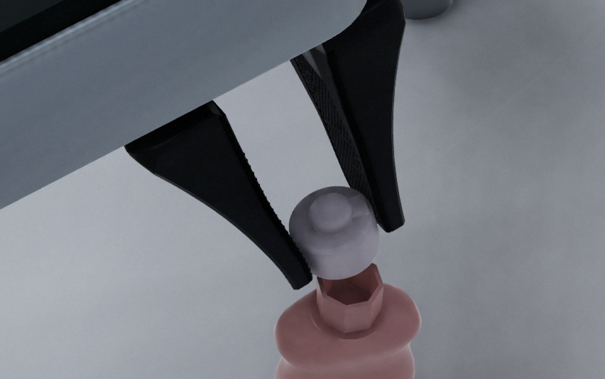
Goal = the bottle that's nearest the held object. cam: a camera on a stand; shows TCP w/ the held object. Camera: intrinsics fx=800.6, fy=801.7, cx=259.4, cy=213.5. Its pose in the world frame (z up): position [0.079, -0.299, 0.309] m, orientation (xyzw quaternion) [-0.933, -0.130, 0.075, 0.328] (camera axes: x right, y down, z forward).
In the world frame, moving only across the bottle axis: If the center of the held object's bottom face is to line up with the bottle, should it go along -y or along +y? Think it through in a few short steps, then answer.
Move right ≈ 3.5 mm, along [0.98, 0.19, 0.00]
Move farther from the camera ≈ -9.4 mm, along [-0.19, 0.98, 0.00]
y: 3.5 × 0.19 + -9.4 × 0.98 = -8.5 mm
Answer: -y
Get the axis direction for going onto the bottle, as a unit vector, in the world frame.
[0.00, 0.00, -1.00]
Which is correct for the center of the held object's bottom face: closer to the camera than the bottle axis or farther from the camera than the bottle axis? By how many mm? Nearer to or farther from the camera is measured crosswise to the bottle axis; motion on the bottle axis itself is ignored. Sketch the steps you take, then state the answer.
Bottom at (340, 246), bottle at (349, 281)
Gap along the axis ≈ 4.9 mm
Pushed straight on, it lands at (339, 255)
Its miss has a component of 25.1 px farther from the camera
Scale that way ≈ 2.67 px/mm
Offset = 25.1 / 2.67 = 9.4 mm
Answer: Farther, 9.4 mm
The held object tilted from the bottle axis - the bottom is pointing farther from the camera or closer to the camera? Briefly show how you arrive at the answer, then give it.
Bottom at (340, 246)
10 mm back along its center line: (332, 227)
If it were straight, that would be at (340, 226)
The difference has a component of 0.8 px closer to the camera
At about 2.66 px/mm, that's 0.8 / 2.66 = 0.3 mm
Its top leans asin(0.3 / 10) = 2° that way, so its bottom points farther from the camera
Answer: Farther
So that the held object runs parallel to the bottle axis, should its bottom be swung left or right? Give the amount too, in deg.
Left, 13 degrees
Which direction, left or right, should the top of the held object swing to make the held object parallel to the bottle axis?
Right
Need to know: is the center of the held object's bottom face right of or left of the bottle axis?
Left
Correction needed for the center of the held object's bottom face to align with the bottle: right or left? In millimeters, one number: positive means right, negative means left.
3.5
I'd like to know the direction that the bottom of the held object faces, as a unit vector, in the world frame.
[0.22, 0.08, -0.97]
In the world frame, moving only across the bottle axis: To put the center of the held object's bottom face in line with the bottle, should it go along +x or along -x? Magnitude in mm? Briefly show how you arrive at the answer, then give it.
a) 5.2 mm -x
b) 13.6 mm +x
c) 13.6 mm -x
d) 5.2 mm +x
Move right ≈ 3.5 mm, along [0.98, 0.19, 0.00]
Move farther from the camera ≈ -9.4 mm, along [-0.19, 0.98, 0.00]
x: 3.5 × 0.98 + -9.4 × -0.19 = 5.2 mm
Answer: d
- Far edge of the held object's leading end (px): (341, 213)
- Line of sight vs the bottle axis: 34 degrees
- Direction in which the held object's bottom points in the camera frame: [0.29, 0.60, 0.75]
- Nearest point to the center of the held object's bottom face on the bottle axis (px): (350, 272)
